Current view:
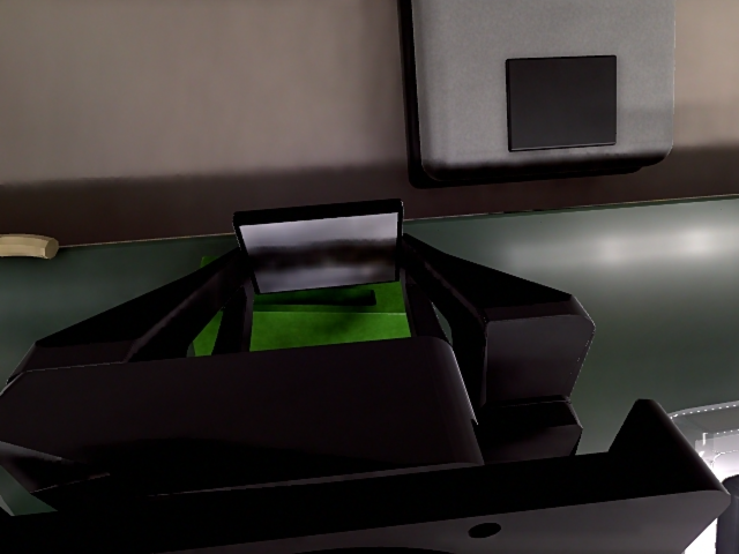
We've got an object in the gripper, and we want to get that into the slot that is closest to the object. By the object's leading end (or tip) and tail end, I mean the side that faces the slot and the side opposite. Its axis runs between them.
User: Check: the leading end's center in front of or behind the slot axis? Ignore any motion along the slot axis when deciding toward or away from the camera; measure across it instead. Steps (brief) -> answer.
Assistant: Leading end at (328,283), slot at (301,296)
Gap along the axis ≈ 5.0 mm
Pushed straight in, it lands at (327,293)
Its miss has a component of 3.9 px away from the viewer
Scale that way ≈ 1.91 px/mm
Offset = 3.9 / 1.91 = 2.0 mm
Final answer: Behind

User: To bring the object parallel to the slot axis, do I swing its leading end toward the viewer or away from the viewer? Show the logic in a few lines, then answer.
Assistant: If it were straight, the object would be seen about 48° from end-on
It's seen about 42° from end-on
Its tail end leans 48 - 42 = 6° toward the viewer, so its leading end points away from the viewer
Final answer: Toward

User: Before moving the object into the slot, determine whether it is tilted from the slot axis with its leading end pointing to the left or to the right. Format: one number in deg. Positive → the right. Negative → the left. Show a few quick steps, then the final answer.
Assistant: Leading end at (328,283)
30 mm back along its center line: (319,218)
If it were straight, that would be at (334,211)
The difference has a component of 14.7 px to the left
At about 3.27 px/mm, that's 14.7 / 3.27 = 4.5 mm
Its tail end leans asin(4.5 / 30) = 9° that way, so its leading end points to the right
Final answer: 9

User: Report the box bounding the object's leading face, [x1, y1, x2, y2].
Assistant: [255, 271, 400, 296]

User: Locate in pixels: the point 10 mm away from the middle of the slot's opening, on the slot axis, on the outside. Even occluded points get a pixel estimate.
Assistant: (302,275)
